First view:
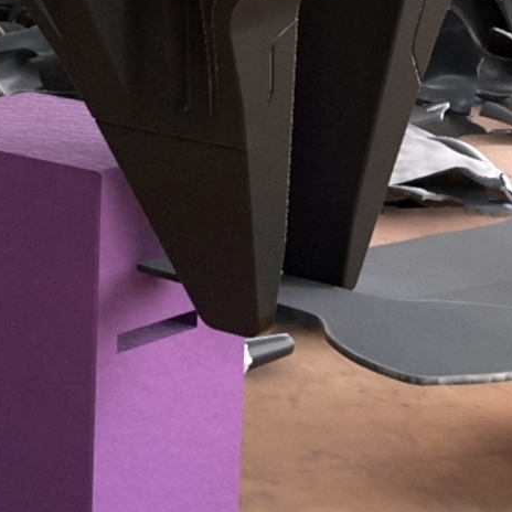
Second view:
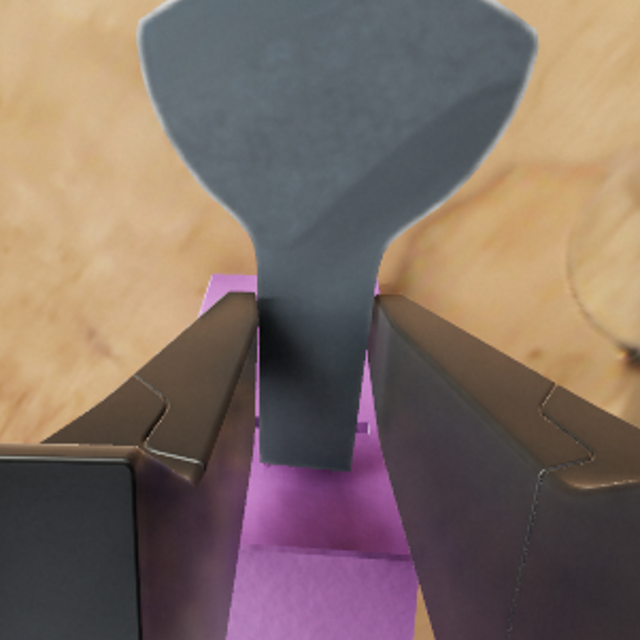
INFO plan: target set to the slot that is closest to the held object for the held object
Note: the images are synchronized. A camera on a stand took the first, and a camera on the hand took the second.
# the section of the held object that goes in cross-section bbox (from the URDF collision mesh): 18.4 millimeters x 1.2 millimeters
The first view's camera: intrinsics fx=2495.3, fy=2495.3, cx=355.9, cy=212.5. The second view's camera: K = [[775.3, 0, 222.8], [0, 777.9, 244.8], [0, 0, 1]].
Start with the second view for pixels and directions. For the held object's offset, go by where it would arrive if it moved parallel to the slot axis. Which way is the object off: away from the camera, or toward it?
toward
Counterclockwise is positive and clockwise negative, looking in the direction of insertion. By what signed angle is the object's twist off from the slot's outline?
-3°
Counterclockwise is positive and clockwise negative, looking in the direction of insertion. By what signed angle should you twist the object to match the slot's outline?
+3°
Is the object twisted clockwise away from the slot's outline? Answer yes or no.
Yes
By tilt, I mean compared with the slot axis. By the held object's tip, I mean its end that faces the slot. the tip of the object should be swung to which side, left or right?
right
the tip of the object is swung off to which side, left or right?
left
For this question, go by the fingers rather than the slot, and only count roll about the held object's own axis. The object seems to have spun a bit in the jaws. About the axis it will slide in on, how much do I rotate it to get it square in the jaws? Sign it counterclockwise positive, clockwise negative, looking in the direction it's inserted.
8°
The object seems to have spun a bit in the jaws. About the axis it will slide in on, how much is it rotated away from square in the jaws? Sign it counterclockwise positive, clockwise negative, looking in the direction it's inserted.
-8°
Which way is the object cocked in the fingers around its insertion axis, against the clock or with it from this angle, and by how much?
With the clock, 8°
